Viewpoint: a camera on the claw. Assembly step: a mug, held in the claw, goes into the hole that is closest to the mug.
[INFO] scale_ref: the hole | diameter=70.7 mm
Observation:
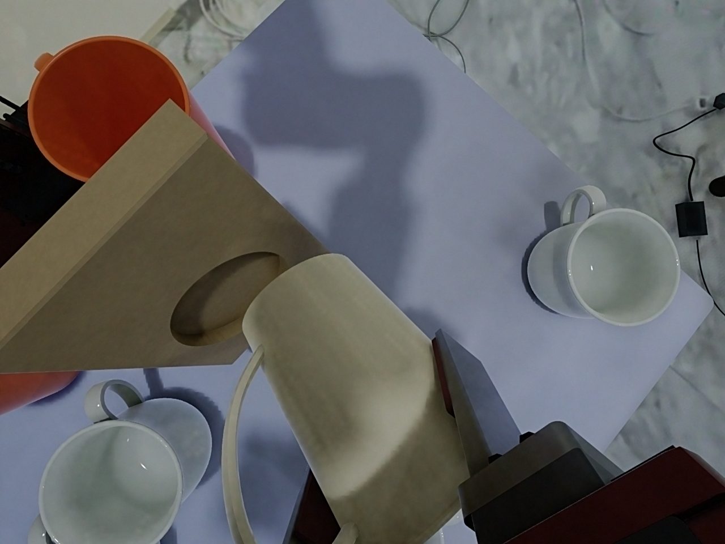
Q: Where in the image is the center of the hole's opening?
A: (237, 300)
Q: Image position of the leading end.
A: (301, 298)
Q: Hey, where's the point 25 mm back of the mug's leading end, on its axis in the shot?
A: (327, 334)
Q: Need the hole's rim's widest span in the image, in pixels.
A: 135
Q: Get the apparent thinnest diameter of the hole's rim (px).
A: 68
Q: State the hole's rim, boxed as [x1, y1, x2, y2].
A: [170, 251, 288, 346]
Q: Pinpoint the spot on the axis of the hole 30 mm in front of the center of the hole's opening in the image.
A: (267, 338)
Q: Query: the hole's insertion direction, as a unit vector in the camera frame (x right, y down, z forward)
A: [-0.69, -0.63, 0.35]
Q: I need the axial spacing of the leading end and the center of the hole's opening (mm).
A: 28
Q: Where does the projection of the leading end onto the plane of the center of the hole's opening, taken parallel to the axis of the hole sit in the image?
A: (272, 267)
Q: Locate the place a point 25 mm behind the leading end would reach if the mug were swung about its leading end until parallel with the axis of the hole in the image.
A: (331, 330)
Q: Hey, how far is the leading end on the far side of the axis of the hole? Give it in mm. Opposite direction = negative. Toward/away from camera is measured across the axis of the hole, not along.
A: -5
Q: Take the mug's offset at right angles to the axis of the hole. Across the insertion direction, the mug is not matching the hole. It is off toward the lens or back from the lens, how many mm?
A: Toward the lens, 5 mm.
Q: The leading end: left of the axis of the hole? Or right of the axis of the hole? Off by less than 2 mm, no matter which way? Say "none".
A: Right
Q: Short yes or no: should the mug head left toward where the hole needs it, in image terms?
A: Yes
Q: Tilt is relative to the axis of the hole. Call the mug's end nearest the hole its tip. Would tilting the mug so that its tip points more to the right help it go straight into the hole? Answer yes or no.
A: no
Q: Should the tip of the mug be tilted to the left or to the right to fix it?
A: The tip should be tilted to the left.
